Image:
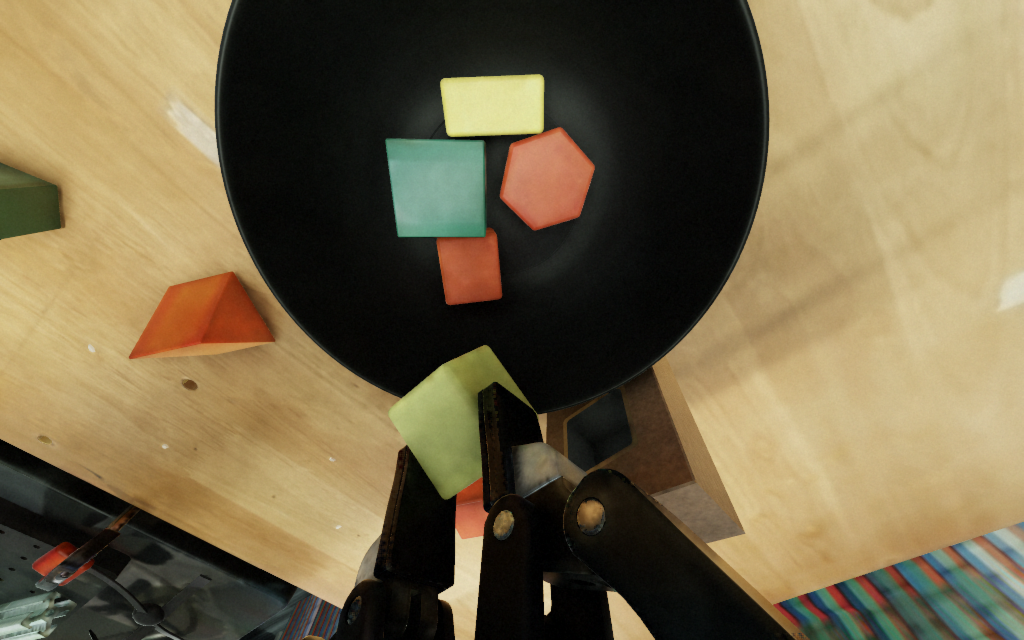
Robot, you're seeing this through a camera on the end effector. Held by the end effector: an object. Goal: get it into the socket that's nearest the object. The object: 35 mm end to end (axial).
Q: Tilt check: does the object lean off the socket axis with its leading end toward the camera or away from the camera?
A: toward
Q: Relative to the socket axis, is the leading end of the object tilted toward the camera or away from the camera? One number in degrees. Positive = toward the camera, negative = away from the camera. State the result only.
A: 25
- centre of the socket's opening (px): (595, 430)
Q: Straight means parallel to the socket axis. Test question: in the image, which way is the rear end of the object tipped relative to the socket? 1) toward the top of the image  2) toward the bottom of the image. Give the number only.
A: 1
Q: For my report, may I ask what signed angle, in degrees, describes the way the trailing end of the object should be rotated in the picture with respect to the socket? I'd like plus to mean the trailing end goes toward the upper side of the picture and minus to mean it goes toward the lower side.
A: -13°
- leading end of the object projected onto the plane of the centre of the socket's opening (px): (560, 507)
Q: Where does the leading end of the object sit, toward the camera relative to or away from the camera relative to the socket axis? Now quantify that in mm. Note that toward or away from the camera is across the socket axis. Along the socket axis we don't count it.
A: 9 mm toward
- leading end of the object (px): (496, 457)
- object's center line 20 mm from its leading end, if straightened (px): (454, 425)
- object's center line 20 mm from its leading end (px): (462, 409)
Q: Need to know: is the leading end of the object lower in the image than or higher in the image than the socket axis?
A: lower
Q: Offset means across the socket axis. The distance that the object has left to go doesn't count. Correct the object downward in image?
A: No
